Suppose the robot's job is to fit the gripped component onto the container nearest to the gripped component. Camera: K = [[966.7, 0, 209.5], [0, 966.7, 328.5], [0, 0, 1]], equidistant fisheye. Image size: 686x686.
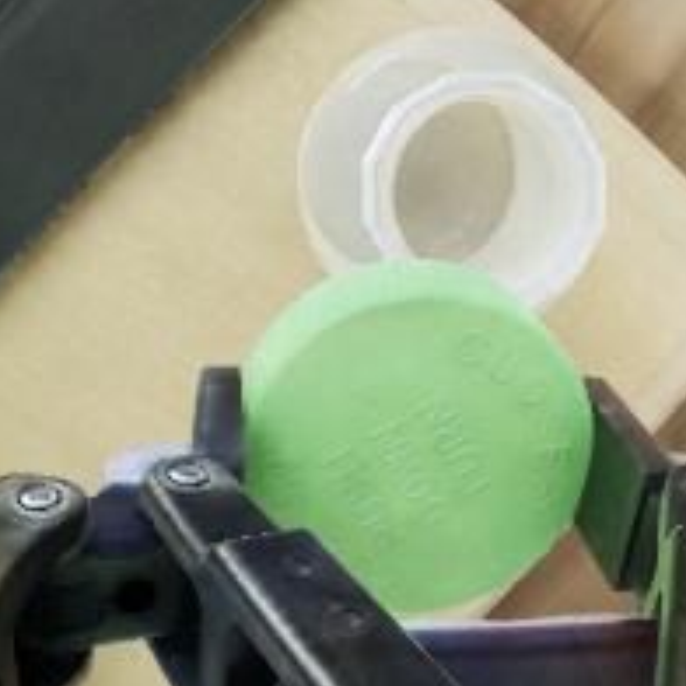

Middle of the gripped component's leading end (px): (402, 419)
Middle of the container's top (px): (489, 195)
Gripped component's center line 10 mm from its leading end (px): (411, 446)
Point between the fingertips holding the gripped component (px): (401, 405)
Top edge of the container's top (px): (491, 68)
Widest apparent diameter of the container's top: 251 px
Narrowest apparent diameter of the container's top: 239 px
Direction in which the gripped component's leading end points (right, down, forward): [0.03, -0.35, 0.93]
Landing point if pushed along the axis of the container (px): (383, 367)
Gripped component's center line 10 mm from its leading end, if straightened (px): (408, 437)

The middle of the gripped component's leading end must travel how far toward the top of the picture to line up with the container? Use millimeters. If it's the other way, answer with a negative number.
37.3

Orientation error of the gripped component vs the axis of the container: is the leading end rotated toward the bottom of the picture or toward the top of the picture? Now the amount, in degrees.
9 deg up

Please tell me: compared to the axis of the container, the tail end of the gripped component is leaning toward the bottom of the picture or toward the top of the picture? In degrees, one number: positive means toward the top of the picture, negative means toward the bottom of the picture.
-9

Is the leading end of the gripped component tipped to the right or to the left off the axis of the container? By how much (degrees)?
3 deg left

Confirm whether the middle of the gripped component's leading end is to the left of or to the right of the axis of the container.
Left

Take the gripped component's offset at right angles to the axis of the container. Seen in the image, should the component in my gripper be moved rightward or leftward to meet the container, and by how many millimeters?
Rightward, 21.2 mm

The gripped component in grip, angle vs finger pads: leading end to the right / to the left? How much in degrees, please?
0 deg
